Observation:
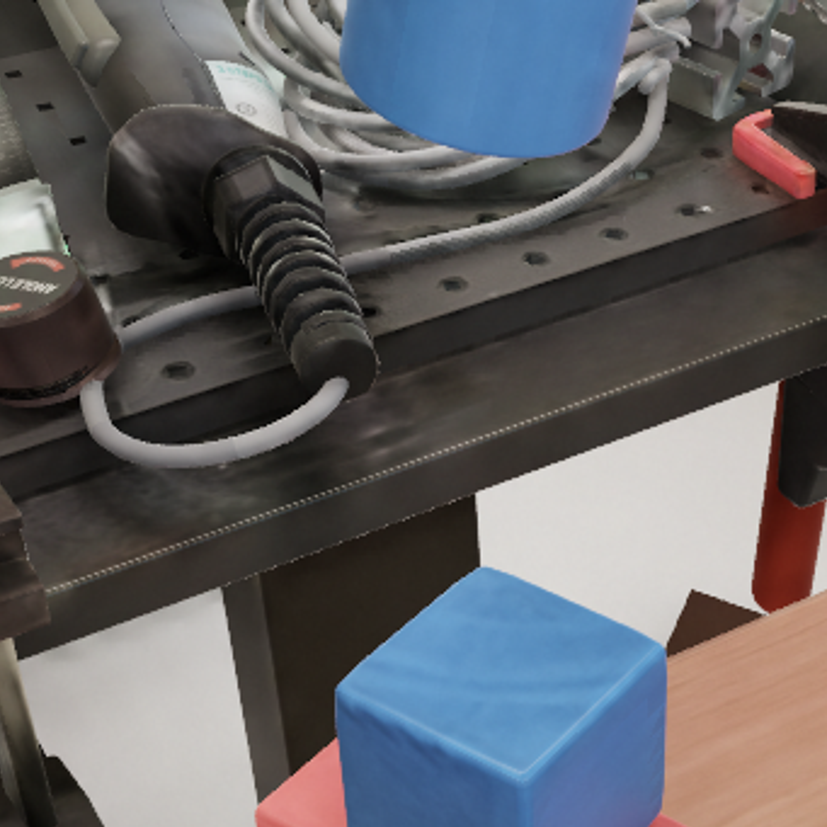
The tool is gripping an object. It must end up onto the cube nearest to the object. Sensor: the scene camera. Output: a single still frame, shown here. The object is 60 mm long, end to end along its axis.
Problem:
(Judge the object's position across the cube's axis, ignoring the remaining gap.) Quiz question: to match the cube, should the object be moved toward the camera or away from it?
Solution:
Toward it
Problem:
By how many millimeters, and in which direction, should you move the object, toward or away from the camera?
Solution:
25.2 mm toward the camera
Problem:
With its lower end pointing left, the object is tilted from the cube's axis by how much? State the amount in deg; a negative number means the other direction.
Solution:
12
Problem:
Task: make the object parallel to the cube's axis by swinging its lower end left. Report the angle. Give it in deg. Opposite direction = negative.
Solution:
-12
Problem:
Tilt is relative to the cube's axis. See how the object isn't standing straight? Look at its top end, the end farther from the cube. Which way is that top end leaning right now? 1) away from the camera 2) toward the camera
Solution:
2
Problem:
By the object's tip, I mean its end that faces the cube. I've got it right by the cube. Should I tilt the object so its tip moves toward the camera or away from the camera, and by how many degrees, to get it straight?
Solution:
Tip toward the camera, 3°
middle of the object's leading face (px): (474, 88)
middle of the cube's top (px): (502, 662)
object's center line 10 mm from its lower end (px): (490, 8)
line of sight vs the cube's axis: 48°
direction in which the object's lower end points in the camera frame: [-0.29, 0.75, 0.60]
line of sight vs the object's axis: 62°
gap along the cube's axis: 63.0 mm
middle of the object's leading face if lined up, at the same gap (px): (479, 198)
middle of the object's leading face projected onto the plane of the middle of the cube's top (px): (496, 534)
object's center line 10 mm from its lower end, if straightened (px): (470, 3)
